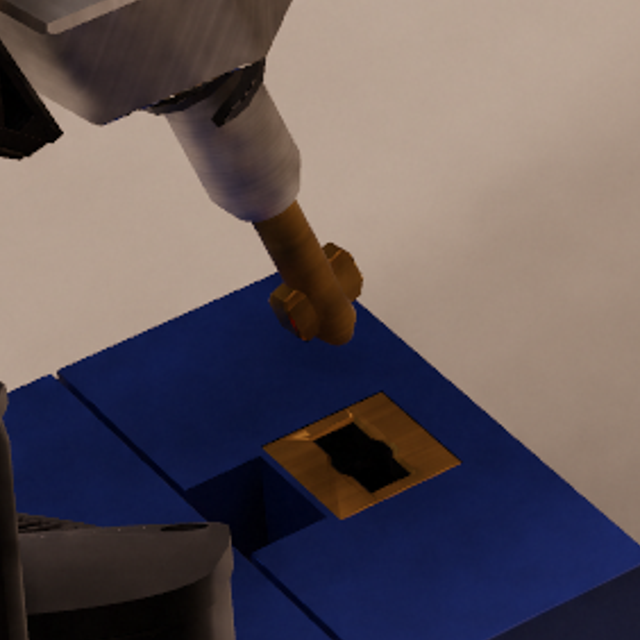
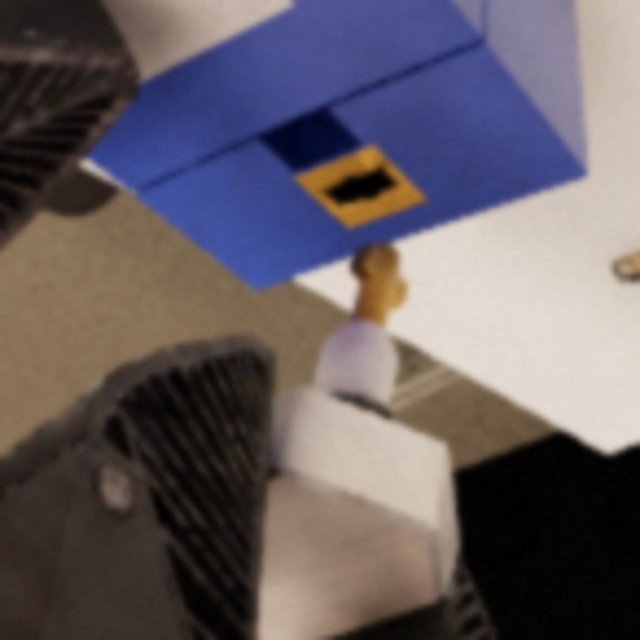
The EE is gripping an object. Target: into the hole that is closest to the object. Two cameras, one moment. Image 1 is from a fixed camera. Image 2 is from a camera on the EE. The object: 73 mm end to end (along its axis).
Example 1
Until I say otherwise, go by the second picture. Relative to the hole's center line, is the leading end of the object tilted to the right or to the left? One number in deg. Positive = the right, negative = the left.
7

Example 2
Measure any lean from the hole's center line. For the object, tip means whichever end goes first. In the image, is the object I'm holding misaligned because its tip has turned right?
Yes

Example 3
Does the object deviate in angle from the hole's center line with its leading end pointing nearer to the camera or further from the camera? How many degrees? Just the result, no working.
17° further

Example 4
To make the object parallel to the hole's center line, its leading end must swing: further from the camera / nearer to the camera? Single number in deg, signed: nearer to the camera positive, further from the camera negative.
17

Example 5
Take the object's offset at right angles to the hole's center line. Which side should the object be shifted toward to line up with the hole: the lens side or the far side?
the far side

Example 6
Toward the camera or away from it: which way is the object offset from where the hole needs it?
Toward

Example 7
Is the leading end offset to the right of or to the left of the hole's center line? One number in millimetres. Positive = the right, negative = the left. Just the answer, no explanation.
5.2

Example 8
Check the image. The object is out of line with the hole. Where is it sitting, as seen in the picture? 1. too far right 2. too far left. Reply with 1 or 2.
1
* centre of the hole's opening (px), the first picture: (361, 454)
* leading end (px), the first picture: (342, 338)
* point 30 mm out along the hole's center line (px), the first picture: (345, 258)
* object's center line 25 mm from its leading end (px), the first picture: (266, 196)
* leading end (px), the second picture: (386, 248)
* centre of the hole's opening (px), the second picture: (360, 189)
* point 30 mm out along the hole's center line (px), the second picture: (350, 328)
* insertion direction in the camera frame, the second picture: [0.07, -0.89, 0.45]
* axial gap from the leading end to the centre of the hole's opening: 14.1 mm
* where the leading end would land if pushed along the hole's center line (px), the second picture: (389, 185)
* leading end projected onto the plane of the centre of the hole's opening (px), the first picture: (349, 428)

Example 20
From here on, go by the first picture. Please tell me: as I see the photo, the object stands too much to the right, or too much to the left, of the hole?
Too much to the left

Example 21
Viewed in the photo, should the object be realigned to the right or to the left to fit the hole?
Right
